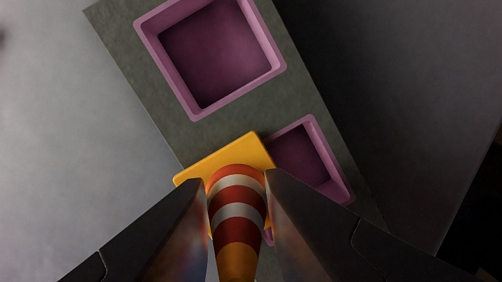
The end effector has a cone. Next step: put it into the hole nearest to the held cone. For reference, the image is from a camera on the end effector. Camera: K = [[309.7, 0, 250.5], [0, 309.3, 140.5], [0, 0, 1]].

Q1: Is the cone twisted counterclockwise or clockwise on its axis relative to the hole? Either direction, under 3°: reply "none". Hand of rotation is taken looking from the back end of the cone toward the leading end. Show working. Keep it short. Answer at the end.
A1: Across its leading end, its midline runs from [198, 214] to [277, 168]
Matched to the hole, that would run from [197, 213] to [278, 169]
So it's rolled about 1° counterclockwise
Answer: none
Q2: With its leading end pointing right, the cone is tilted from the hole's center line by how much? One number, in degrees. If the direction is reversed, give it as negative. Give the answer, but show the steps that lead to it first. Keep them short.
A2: Leading end at [237, 191]
30 mm back along its center line: [237, 242]
If it were straight, that would be at [239, 242]
The difference has a component of 2.5 px left
At about 4.84 px/mm, that's 2.5 / 4.84 = 0.5 mm
Its back end leans asin(0.5 / 30) = 1° that way, so its leading end points right
Answer: 1
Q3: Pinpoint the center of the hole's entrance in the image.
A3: [289, 182]
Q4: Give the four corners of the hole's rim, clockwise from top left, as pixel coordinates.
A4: [225, 166], [309, 118], [351, 198], [271, 242]
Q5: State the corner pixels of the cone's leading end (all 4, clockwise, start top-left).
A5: [172, 176], [254, 128], [300, 206], [222, 250]
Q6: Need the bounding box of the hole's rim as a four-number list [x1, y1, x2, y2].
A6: [225, 118, 351, 242]
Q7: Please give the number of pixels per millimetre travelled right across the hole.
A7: 3.2
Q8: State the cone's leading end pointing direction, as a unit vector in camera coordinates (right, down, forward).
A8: [-0.04, -0.19, 0.98]
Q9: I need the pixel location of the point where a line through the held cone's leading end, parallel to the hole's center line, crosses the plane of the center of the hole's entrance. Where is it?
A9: [237, 189]
